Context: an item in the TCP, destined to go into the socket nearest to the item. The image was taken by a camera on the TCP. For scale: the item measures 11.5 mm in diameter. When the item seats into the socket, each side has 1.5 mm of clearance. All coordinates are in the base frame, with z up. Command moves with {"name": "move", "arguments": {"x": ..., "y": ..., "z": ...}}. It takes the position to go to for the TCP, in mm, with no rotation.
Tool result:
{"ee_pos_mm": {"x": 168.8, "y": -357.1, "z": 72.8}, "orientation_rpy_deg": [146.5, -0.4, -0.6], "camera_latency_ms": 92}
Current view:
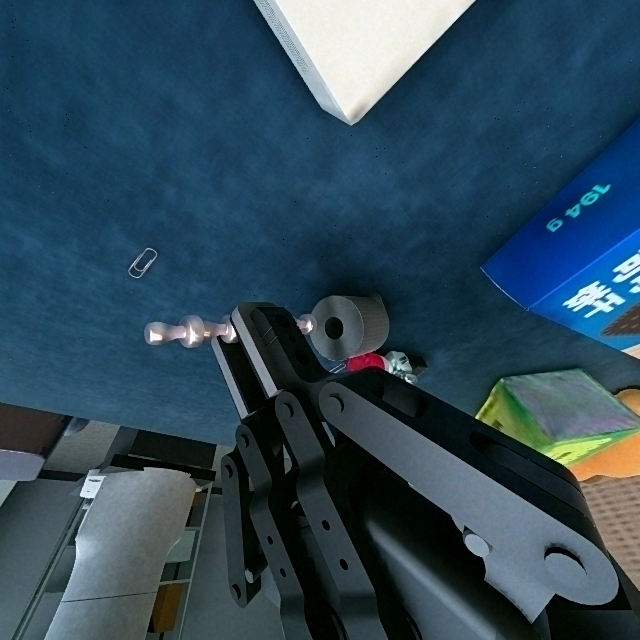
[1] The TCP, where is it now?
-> {"x": 168.8, "y": -357.1, "z": 72.8}
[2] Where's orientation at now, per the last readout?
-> [146.5, -0.4, -0.6]
